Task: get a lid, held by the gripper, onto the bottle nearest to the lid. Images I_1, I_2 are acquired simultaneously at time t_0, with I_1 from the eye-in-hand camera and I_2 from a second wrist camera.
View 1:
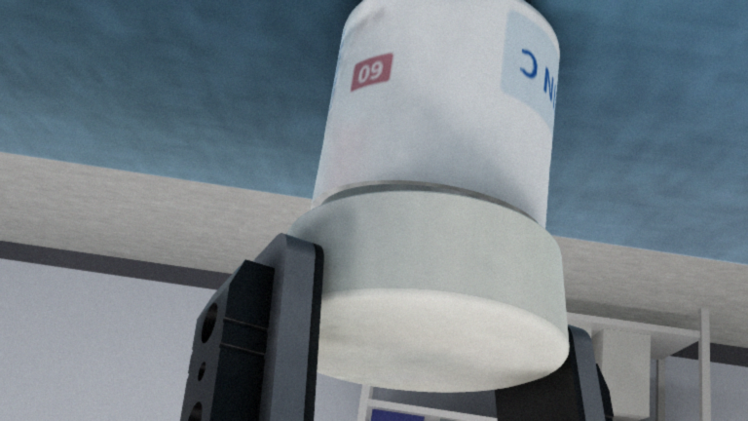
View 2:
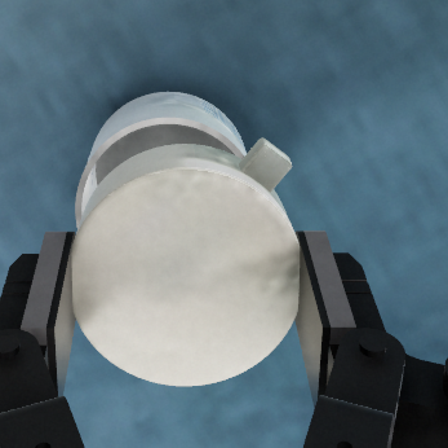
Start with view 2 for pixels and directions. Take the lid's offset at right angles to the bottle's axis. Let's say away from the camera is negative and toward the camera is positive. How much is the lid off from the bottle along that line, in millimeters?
-6.4 mm
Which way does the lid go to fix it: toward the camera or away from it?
Toward the camera, 6.4 mm.
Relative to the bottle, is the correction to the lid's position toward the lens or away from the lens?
Toward the lens
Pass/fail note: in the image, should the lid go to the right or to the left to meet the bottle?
To the left
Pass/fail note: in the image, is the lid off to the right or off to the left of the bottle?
Off to the right
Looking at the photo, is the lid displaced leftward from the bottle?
No
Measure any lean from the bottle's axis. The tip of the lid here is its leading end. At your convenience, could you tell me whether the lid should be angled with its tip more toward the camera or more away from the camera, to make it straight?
Away
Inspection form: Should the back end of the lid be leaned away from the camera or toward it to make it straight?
The back end should be leaned 8° toward the camera.
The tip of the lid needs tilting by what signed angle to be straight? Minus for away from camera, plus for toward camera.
-8°
